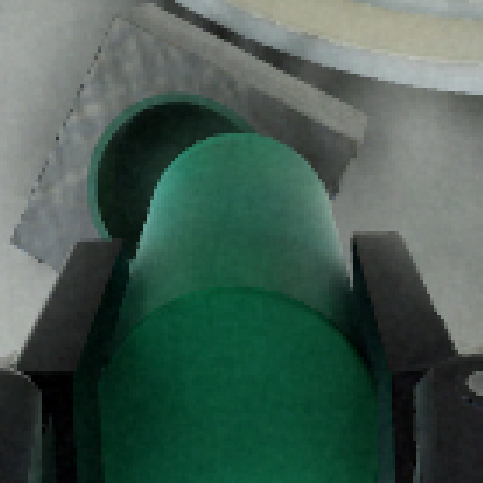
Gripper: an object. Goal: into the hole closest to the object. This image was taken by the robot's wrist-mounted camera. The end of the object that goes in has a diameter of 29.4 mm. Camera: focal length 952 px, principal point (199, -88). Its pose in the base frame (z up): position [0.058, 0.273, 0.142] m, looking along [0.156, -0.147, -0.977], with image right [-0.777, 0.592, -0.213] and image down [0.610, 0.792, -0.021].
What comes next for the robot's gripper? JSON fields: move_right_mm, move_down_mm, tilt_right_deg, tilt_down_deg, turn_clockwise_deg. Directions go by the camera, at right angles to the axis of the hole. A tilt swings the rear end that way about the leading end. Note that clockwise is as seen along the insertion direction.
{"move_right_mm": -12.7, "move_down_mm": -1.0, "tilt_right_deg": -10, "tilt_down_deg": -3, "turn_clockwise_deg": 0}
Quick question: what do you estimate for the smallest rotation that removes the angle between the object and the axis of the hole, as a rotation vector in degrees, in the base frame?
[8, 6, 0]
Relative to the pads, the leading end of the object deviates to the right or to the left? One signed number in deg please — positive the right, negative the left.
0
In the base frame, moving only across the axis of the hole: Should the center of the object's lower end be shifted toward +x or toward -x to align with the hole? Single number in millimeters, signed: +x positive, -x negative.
9.5
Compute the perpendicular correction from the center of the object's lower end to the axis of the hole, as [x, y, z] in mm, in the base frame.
[9.5, -8.5, 0.0]
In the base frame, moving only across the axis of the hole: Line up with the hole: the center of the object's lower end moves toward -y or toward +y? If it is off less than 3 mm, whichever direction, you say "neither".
-y
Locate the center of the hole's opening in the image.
(181, 191)
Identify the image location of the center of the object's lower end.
(240, 221)
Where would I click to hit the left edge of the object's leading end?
(150, 221)
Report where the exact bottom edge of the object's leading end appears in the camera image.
(240, 311)
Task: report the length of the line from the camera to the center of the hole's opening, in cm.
17.5 cm
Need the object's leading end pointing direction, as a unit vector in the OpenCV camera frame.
[0.05, -0.03, 1.00]
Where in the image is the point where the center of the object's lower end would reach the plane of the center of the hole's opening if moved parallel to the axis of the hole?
(252, 201)
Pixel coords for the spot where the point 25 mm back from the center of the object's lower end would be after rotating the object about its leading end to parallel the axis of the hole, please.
(209, 276)
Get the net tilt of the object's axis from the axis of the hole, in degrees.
10
